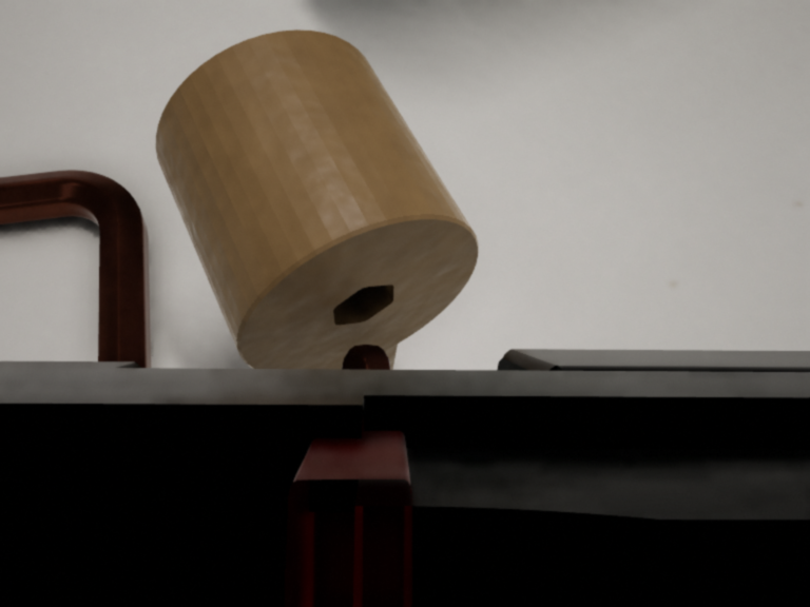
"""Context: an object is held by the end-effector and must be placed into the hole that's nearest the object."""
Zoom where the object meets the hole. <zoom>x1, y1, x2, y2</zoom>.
<zoom>280, 250, 430, 400</zoom>
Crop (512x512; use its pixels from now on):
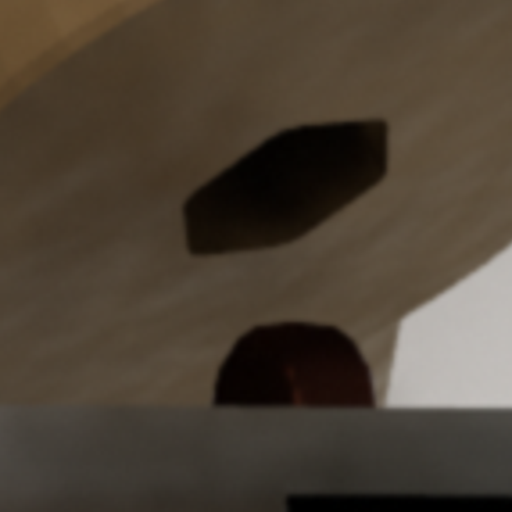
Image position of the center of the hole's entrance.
[287, 188]
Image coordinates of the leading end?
[296, 331]
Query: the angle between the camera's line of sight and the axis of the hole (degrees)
64
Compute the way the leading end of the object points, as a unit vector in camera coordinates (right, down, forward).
[0.01, -0.96, 0.26]
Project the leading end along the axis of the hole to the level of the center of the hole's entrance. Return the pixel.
[251, 240]
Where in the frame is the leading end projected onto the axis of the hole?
[334, 280]
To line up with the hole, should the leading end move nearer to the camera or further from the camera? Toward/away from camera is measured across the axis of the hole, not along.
nearer
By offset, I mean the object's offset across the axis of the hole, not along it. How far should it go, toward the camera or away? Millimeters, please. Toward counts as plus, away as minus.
+3.3 mm
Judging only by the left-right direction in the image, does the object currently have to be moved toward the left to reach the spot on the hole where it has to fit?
No
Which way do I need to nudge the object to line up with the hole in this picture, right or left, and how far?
Right, 2.7 mm
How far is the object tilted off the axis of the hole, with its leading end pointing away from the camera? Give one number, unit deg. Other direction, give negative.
-10
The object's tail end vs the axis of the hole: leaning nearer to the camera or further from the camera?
further
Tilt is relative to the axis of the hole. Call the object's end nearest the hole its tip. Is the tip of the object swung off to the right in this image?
Yes.
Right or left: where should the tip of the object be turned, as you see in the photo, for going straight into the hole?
left
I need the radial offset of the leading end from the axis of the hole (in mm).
4.2
